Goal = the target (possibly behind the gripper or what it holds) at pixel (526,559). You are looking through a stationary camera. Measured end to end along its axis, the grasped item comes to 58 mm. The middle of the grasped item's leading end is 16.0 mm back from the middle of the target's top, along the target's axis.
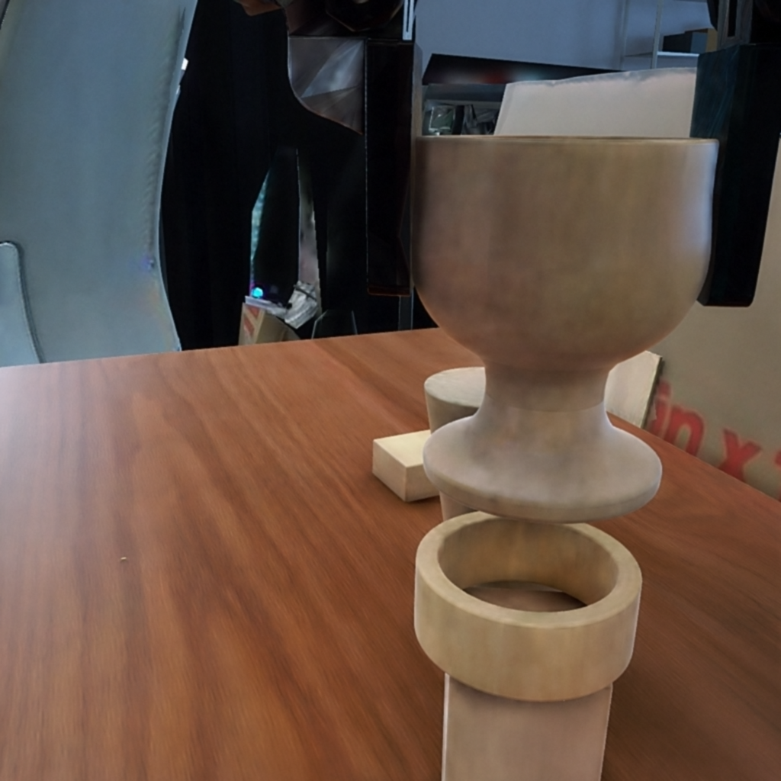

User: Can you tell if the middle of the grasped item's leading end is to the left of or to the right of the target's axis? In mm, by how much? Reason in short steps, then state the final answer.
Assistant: Lower end at [538, 472], target at [526, 559]
Gap along the axis ≈ 16.0 mm
Pushed straight on, it lands at [532, 550]
Its miss has a component of 4.6 px right
Scale that way ≈ 5.52 px/mm
Offset = 4.6 / 5.52 = 0.8 mm
=> Right, 0.8 mm
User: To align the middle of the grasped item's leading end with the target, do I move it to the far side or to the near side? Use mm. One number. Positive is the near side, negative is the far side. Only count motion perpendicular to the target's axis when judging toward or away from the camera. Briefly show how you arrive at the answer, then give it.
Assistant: Lower end at [538, 472], target at [526, 559]
Gap along the axis ≈ 16.0 mm
Pushed straight on, it lands at [532, 550]
Its miss has a component of 8.8 px to the far side
Scale that way ≈ 2.74 px/mm
Offset = 8.8 / 2.74 = 3.2 mm
=> 3.2
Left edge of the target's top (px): [416, 546]
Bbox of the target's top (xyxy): [415, 507, 642, 626]
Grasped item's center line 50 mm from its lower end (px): [558, 186]
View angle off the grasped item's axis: 66°
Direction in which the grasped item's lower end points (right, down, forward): [-0.01, 0.95, 0.31]
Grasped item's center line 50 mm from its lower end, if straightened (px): [561, 186]
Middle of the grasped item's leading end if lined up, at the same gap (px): [532, 479]
